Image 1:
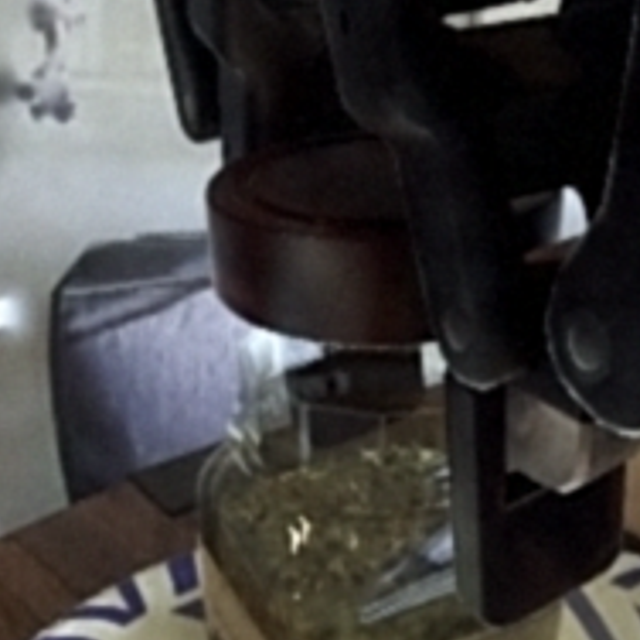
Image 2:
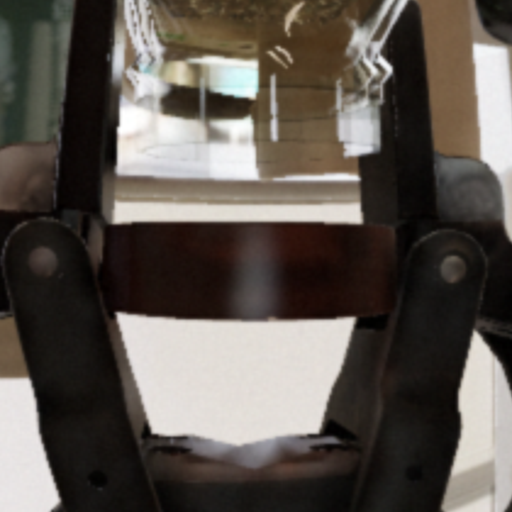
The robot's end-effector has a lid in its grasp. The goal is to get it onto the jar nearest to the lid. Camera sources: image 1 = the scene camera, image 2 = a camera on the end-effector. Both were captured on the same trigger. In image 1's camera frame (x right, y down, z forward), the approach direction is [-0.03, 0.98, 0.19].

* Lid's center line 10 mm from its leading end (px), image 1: (383, 192)
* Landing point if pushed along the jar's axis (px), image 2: (248, 152)
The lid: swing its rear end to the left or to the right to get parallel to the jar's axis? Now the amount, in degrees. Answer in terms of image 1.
Right, 3°
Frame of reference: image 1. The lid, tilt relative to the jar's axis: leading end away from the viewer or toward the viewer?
Away
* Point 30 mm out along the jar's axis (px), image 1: (385, 121)
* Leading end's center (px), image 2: (249, 231)
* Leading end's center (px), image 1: (386, 269)
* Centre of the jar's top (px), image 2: (260, 153)
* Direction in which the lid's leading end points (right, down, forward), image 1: [0.01, 0.97, 0.25]
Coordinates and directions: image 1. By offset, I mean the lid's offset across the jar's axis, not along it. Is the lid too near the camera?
Yes
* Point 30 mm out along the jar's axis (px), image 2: (263, 349)
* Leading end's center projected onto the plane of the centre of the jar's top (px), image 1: (384, 355)
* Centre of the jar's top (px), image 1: (381, 349)
